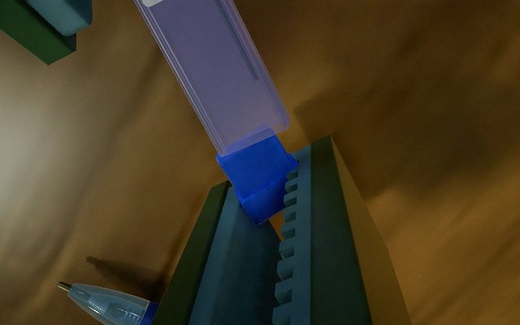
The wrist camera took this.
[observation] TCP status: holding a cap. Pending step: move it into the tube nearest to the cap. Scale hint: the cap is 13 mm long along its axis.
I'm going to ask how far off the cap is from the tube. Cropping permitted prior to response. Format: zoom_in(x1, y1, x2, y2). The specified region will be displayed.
zoom_in(170, 90, 340, 260)
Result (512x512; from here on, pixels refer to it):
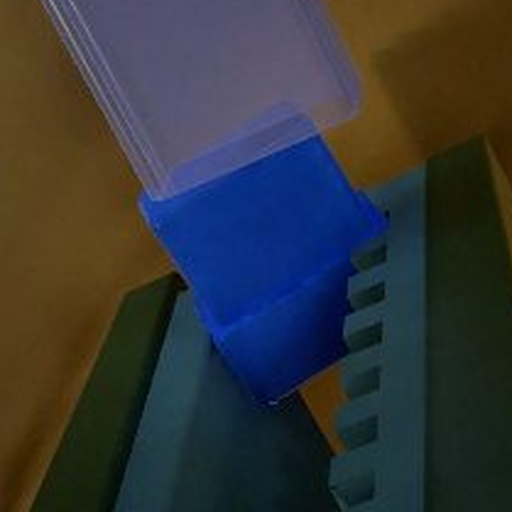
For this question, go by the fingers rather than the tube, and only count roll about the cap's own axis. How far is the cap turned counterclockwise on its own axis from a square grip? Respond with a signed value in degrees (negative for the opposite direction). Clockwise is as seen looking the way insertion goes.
-18.0
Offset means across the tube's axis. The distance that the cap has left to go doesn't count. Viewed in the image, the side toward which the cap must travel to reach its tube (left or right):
Right
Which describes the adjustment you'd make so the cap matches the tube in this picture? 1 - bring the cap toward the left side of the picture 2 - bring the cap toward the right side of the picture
2
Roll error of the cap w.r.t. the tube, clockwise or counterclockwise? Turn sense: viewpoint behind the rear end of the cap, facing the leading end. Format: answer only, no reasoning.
clockwise
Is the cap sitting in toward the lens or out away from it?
out
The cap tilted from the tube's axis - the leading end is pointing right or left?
left
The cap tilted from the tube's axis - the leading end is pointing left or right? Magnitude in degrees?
left, 4.3 degrees
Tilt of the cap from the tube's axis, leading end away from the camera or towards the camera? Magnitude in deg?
towards, 13.0 degrees
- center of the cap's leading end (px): (220, 157)
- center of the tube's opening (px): (259, 142)
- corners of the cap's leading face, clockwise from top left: (131, 194), (289, 91), (312, 118), (148, 226)
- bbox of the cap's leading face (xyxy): [131, 91, 312, 226]
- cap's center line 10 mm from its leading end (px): (313, 299)
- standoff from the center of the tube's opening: 0.9 mm
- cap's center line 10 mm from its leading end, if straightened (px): (310, 326)
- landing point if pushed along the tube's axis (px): (212, 142)
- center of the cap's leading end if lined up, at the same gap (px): (267, 158)
